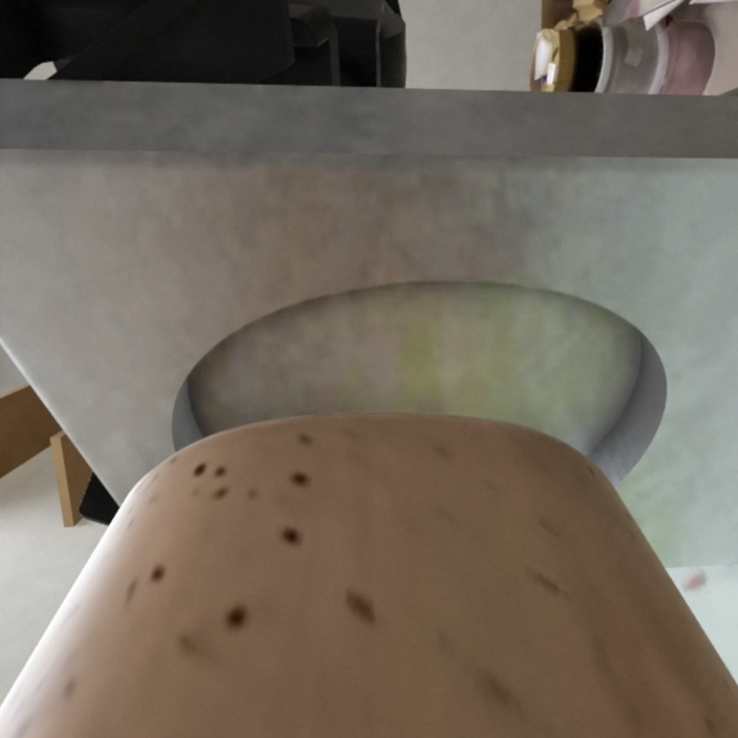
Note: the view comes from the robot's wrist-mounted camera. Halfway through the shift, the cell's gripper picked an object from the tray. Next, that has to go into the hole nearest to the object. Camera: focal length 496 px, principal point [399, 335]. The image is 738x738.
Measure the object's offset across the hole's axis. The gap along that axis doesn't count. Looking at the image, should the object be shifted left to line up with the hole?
No
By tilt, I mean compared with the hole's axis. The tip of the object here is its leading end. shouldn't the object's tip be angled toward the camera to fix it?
yes
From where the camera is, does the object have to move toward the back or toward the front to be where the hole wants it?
front
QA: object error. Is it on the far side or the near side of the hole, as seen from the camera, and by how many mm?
Far side, 3 mm
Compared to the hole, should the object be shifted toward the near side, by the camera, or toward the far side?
Toward the near side, 3 mm.
